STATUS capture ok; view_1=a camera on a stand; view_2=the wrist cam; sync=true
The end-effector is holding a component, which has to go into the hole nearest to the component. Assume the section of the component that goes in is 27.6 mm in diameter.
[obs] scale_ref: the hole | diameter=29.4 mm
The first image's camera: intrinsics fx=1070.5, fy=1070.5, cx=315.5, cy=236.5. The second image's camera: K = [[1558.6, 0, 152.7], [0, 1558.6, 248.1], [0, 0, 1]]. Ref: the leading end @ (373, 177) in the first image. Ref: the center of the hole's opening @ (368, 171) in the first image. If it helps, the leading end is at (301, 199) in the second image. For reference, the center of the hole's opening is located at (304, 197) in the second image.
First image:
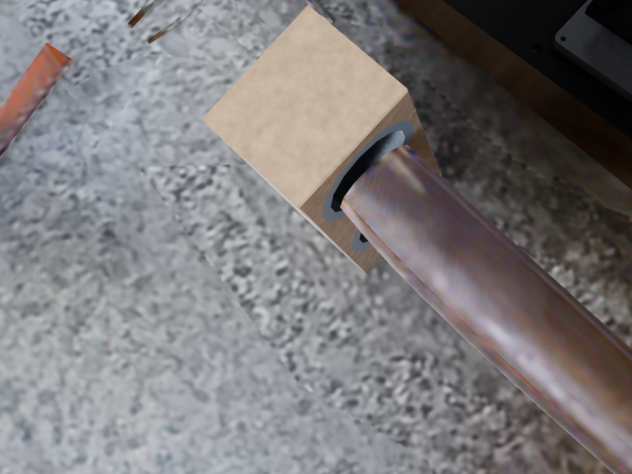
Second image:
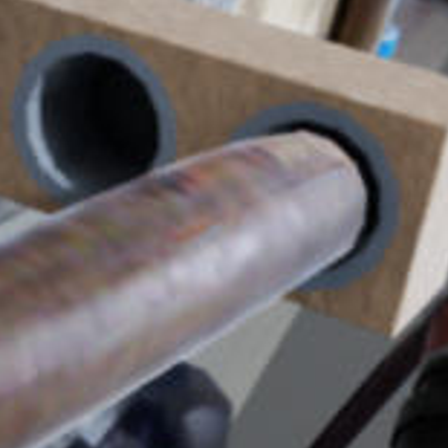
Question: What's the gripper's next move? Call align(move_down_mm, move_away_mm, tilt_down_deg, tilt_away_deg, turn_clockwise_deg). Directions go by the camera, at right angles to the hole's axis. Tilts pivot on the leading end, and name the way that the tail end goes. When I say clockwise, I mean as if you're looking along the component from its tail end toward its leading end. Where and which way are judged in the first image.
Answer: align(-0.2, 0.1, -3, -3, 0)
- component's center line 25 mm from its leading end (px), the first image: (437, 240)
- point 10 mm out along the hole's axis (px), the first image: (394, 195)
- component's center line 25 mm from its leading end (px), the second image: (246, 226)
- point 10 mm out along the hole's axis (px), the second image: (286, 210)
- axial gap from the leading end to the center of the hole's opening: 2 mm
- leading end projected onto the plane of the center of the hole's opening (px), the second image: (305, 197)
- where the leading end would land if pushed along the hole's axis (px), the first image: (367, 172)
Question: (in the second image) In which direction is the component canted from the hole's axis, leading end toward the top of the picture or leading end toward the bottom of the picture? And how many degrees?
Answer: 3° down
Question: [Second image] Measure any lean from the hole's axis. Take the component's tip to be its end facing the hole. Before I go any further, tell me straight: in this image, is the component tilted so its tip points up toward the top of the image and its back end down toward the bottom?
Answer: No
